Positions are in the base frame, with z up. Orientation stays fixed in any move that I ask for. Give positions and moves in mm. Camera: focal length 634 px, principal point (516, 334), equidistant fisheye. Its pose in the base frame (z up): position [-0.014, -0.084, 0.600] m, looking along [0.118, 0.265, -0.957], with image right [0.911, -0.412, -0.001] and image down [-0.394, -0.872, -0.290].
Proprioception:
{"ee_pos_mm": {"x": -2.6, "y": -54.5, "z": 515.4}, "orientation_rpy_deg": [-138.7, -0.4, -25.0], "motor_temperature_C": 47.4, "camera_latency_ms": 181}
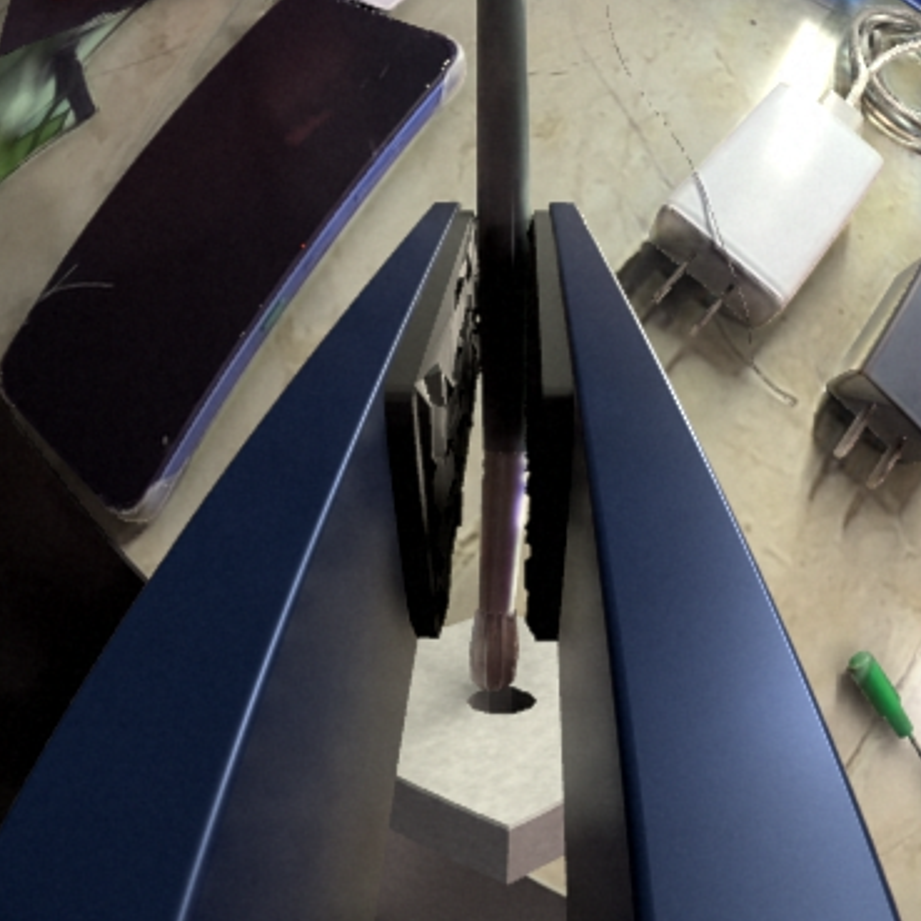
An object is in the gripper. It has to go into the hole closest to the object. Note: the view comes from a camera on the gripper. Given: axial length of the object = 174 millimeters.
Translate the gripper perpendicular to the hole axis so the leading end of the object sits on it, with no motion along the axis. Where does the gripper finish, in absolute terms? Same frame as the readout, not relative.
{"x": -1.6, "y": -56.1, "z": 517.2}
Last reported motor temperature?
47.4 C
